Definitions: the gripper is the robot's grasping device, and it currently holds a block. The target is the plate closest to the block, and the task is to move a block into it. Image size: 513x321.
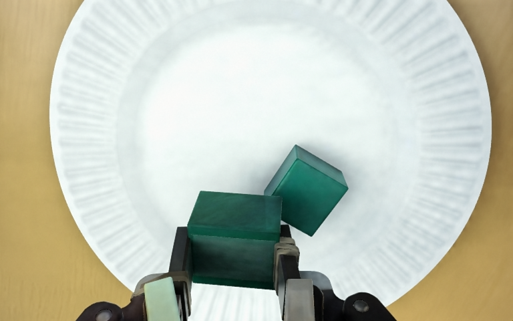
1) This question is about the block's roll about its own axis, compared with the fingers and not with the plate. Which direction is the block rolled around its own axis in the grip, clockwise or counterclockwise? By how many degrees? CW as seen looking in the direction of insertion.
0°
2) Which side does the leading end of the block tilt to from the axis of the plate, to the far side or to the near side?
near side
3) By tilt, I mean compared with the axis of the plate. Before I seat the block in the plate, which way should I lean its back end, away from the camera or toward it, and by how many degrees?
Toward the camera, by 11 degrees.
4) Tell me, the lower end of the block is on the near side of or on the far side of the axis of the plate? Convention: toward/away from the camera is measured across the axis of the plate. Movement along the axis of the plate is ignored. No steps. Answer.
far side
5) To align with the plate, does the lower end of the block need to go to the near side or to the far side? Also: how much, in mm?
near side, 27.1 mm
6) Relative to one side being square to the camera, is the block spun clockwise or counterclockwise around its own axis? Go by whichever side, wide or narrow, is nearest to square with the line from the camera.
counterclockwise
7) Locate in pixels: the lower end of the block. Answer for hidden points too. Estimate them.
[241, 221]
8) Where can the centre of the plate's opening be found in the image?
[255, 161]
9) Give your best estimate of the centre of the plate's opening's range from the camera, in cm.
20.3 cm
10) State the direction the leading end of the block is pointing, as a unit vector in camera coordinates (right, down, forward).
[0.09, -0.51, 0.86]
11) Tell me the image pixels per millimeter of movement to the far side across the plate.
1.7
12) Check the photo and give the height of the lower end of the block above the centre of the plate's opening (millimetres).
18.1 mm
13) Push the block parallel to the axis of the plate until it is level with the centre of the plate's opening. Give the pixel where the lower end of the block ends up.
[244, 205]
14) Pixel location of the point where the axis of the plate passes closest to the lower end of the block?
[252, 173]
